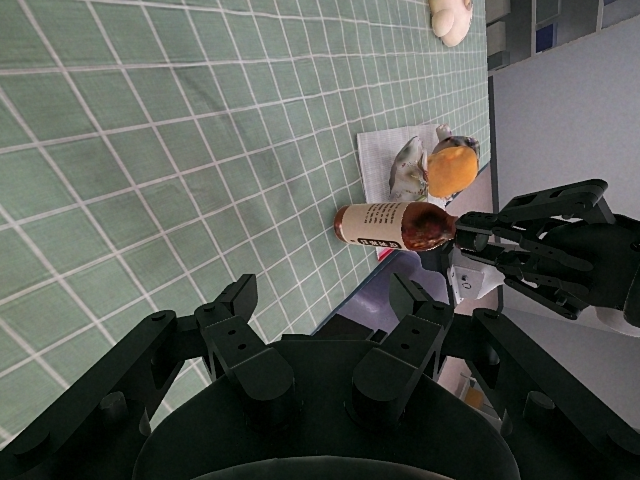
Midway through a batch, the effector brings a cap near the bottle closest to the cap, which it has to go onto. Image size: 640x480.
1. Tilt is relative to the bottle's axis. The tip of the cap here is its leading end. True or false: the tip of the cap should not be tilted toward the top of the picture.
True
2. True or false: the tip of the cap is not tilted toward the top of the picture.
False
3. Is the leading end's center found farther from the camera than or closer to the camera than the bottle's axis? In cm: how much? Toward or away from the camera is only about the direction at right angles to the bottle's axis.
Can't tell exactly from this view: probably between 0.10 cm farther and 1.40 cm farther. A closer look or another angle would help.
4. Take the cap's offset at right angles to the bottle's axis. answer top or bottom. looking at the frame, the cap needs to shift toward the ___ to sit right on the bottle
top
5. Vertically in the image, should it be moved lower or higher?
Higher
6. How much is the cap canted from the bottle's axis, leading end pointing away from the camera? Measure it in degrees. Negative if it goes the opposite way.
11
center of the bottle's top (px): [456, 227]
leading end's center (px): [462, 235]
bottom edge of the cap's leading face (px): [459, 249]
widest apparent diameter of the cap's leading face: 29 px
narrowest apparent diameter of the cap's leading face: 16 px
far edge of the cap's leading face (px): [470, 235]
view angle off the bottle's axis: 71 degrees
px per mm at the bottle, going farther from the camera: 0.3
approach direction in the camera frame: [-0.65, -0.08, 0.76]
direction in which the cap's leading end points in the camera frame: [-0.48, -0.21, 0.85]
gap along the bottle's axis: 0.47 cm
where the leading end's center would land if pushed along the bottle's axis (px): [458, 234]
